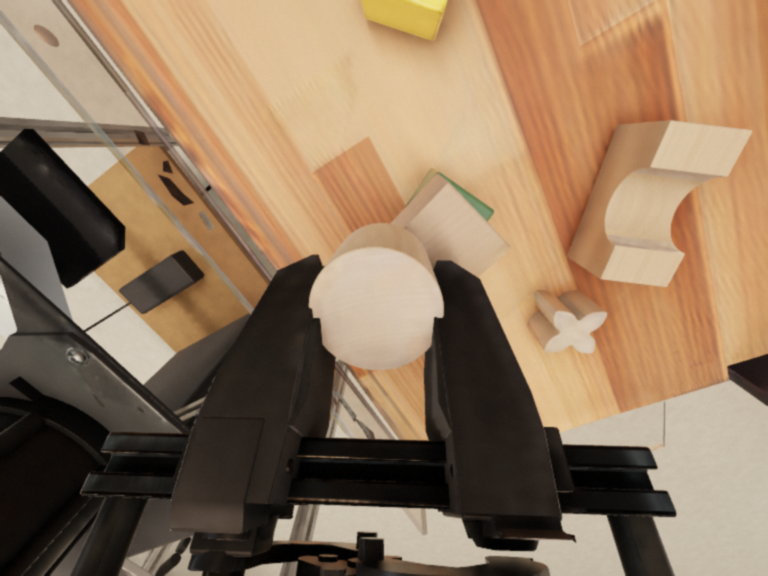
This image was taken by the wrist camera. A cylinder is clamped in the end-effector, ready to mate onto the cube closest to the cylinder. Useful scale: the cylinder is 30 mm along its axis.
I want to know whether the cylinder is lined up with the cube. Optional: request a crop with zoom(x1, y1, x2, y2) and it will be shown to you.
zoom(220, 0, 690, 470)
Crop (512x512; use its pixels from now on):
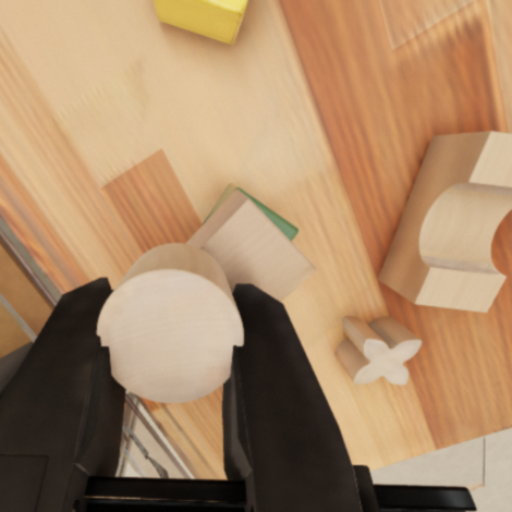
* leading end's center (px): (176, 294)
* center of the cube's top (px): (247, 271)
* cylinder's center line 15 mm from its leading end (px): (173, 314)
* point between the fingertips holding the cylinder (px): (174, 311)
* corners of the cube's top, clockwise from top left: (249, 197), (319, 269), (246, 333), (177, 272)
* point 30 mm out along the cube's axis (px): (267, 313)
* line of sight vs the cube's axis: 20°
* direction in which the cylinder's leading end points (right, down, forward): [0.04, -0.35, 0.94]
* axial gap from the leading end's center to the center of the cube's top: 11.8 mm
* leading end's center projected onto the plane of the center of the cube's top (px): (178, 280)
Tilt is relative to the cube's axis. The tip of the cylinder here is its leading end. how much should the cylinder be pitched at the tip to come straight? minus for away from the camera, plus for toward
+4°
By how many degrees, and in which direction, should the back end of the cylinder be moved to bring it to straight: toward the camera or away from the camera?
4°, away from the camera
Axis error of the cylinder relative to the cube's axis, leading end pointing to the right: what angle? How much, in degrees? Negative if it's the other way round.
-1
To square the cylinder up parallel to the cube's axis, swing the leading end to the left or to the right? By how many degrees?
1° right
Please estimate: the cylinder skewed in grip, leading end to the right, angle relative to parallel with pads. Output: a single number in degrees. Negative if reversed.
0
